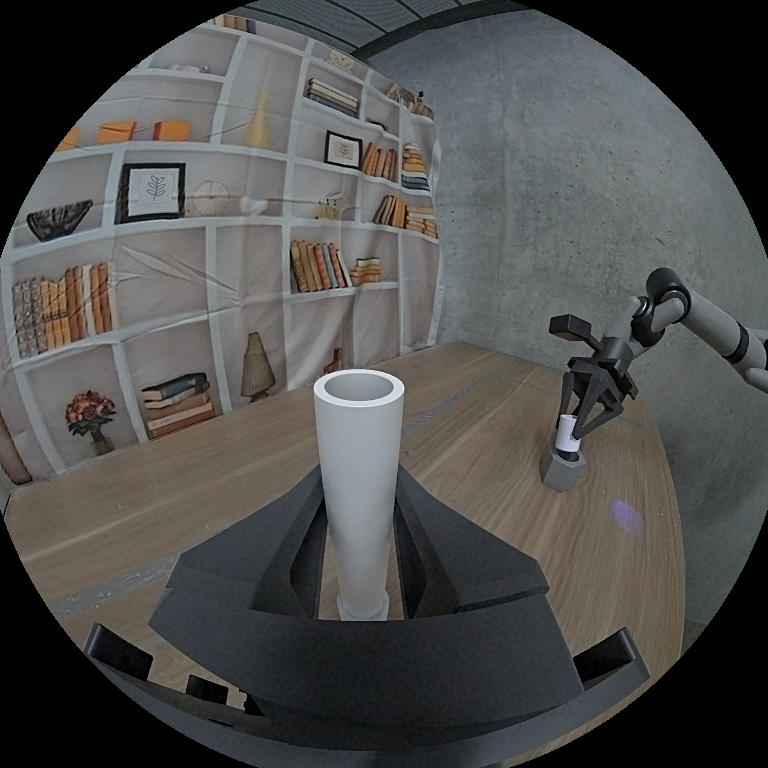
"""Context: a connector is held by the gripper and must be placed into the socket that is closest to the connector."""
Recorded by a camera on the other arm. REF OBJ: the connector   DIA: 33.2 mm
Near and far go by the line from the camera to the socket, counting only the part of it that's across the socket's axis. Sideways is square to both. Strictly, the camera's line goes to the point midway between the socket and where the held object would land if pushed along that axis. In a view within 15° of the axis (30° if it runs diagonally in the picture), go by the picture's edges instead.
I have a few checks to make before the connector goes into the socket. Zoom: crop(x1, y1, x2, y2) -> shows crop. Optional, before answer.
crop(520, 390, 620, 490)
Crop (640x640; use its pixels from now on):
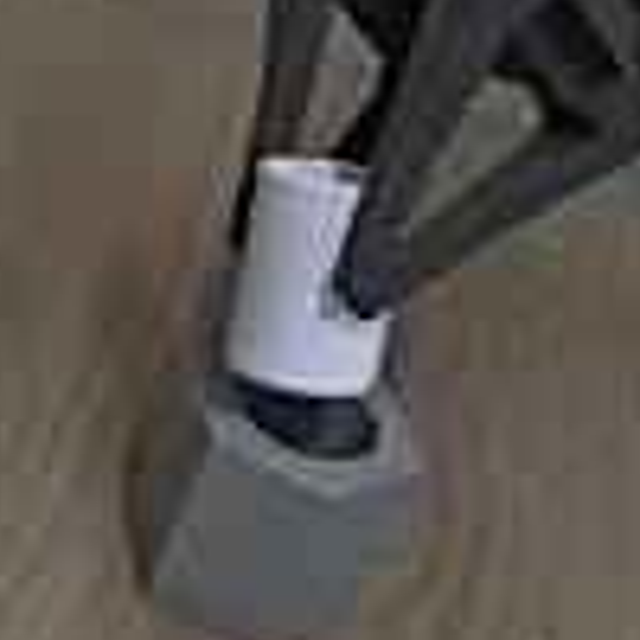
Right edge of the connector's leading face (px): [372, 388]
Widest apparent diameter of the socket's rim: 154 px
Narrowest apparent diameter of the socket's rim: 82 px
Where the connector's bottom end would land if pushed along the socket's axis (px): [281, 416]
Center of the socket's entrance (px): [307, 411]
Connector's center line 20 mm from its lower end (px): [317, 280]
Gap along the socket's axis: 10.9 mm
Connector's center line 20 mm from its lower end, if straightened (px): [331, 292]

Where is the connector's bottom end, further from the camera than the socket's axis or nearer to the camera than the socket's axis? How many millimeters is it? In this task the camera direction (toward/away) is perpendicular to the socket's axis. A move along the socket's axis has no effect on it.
Hard to tell from this view: somewhere between 13.0 mm nearer and 1.0 mm nearer. A closer look or another angle would help.

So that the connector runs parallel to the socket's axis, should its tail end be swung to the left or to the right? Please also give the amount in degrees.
11° right

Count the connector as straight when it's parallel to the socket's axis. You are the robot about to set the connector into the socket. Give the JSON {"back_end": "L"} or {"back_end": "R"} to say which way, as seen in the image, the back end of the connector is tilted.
{"back_end": "L"}

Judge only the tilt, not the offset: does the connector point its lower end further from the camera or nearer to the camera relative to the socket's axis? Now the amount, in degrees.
14° nearer

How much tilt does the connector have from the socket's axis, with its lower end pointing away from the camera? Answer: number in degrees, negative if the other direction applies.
-14
